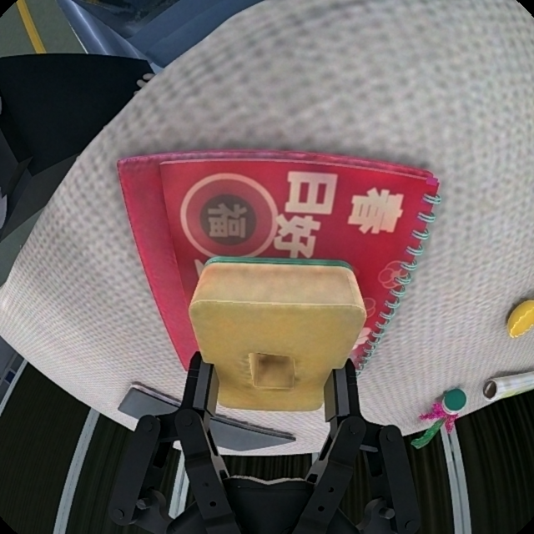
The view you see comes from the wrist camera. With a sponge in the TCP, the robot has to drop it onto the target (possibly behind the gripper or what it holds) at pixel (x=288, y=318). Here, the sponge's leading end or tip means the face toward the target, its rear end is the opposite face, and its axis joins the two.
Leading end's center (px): (273, 334)
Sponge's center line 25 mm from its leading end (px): (272, 372)
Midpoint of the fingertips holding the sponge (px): (273, 356)
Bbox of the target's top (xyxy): [152, 161, 441, 385]
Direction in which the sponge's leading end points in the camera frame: [0.04, -0.62, 0.78]
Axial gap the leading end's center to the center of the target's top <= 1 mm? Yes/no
No
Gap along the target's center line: 22.5 mm
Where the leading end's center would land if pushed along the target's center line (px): (275, 306)
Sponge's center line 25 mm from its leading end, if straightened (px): (271, 371)
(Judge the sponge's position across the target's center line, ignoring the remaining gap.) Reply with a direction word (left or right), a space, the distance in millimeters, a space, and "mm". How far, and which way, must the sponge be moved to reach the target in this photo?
right 8.9 mm
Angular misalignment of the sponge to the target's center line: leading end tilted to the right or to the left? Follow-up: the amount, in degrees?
Left, 1.1°
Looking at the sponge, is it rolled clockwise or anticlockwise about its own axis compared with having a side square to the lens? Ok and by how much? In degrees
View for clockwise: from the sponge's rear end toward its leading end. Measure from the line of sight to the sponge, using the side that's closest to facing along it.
Clockwise, 1.0°
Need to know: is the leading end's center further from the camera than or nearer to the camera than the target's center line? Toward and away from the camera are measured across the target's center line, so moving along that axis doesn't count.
Nearer
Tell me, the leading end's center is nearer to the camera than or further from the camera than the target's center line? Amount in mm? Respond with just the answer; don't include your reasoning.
Nearer, 11.4 mm
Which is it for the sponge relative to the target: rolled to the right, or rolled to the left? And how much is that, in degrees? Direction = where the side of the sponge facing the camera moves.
Right, 0.2°
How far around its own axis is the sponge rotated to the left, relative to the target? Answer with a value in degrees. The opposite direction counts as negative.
-0.2
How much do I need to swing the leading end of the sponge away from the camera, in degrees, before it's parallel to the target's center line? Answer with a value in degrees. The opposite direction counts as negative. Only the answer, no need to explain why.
0.4
